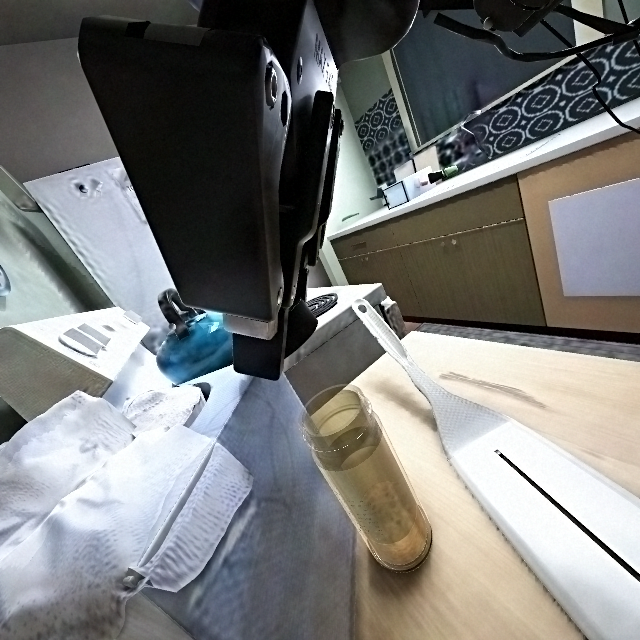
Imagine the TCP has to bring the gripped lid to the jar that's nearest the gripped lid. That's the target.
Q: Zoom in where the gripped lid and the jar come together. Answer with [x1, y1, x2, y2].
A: [180, 280, 370, 470]
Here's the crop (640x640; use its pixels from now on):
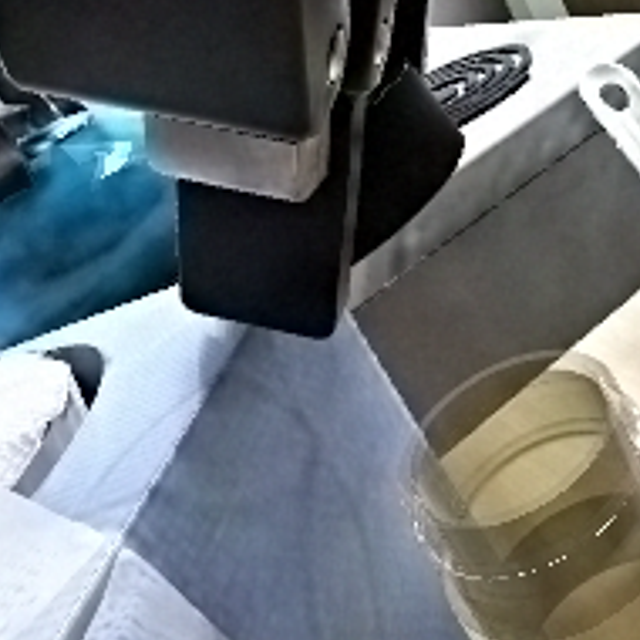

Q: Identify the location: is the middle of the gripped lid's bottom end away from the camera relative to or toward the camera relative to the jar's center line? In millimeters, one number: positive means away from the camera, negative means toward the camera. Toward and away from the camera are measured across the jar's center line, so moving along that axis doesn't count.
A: +18.4

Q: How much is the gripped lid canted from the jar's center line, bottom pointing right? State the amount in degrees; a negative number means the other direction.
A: +8.0

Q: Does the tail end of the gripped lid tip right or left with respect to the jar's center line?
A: left

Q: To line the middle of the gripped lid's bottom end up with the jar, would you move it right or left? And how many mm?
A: right, 3.7 mm

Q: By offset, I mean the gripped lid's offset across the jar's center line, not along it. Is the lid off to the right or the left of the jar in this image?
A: The left

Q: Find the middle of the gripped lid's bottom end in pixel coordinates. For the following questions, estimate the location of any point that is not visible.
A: [356, 213]

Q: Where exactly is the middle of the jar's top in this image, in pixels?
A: [506, 430]

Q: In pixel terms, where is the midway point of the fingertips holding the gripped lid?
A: [315, 228]

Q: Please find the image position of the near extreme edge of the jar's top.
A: [548, 502]

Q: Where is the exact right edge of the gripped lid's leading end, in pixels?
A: [462, 133]

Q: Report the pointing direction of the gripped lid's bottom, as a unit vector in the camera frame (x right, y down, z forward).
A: [0.55, 0.78, 0.28]

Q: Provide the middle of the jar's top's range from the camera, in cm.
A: 14.3 cm

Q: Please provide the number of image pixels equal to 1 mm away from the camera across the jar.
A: 4.0

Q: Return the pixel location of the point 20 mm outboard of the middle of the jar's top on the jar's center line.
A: [447, 325]

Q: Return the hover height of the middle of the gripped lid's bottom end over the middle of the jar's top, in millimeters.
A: 35.3 mm

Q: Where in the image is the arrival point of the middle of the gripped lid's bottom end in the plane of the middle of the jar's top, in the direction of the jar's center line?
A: [454, 385]
